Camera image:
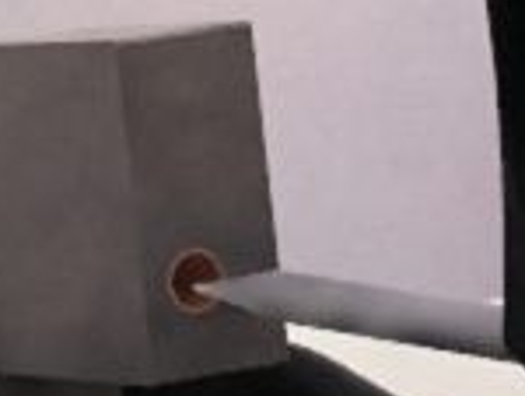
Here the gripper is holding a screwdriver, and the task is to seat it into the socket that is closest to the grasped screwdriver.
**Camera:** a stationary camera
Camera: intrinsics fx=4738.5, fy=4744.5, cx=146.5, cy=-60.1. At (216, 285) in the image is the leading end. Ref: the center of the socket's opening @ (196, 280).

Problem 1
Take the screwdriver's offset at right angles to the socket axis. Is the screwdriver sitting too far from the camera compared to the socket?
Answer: No

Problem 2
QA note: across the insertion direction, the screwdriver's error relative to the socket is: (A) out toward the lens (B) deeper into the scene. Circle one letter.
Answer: A

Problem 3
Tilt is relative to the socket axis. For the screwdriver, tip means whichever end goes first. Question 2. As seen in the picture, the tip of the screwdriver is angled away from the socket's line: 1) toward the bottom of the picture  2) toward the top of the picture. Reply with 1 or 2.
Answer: 2

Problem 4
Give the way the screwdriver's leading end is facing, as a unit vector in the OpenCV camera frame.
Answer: [-0.48, -0.02, 0.88]

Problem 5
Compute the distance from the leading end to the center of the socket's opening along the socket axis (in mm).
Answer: 7.2

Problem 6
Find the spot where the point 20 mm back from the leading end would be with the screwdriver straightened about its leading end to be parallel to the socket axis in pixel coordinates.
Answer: (321, 290)

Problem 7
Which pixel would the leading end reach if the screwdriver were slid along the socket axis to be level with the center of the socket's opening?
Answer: (179, 283)

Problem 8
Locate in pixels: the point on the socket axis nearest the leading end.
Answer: (232, 282)

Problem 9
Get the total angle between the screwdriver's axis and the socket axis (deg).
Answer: 3
